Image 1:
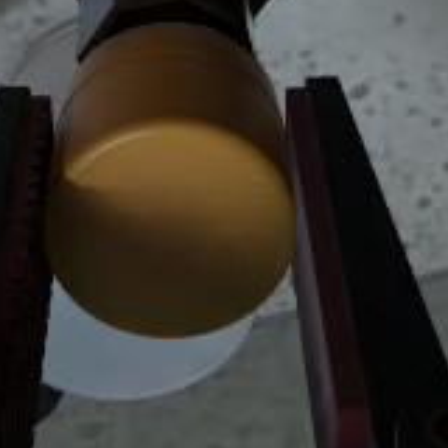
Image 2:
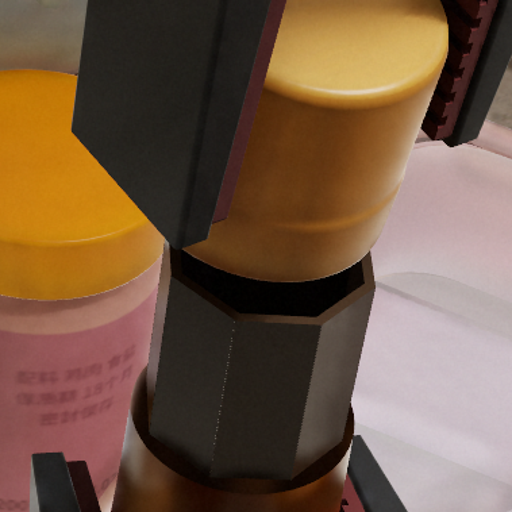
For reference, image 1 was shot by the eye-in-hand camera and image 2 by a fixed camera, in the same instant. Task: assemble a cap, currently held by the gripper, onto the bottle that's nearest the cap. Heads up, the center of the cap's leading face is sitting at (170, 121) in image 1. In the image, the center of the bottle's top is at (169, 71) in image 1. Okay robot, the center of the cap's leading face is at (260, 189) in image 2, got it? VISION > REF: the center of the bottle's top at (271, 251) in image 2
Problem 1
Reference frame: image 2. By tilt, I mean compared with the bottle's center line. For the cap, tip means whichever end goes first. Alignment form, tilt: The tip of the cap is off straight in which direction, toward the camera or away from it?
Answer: The tip is off straight by 4° away from the camera.
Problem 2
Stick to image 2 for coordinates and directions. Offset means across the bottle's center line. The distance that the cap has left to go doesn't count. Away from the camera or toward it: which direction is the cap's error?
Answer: Away from the camera.
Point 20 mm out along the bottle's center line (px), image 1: (173, 146)
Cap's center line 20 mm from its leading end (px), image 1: (170, 188)
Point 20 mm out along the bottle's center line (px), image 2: (292, 131)
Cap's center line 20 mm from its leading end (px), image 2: (294, 75)
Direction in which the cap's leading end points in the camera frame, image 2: [-0.31, 0.64, 0.70]
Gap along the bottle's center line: 7.4 mm
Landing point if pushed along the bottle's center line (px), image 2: (253, 232)
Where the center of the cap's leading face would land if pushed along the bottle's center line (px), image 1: (169, 94)
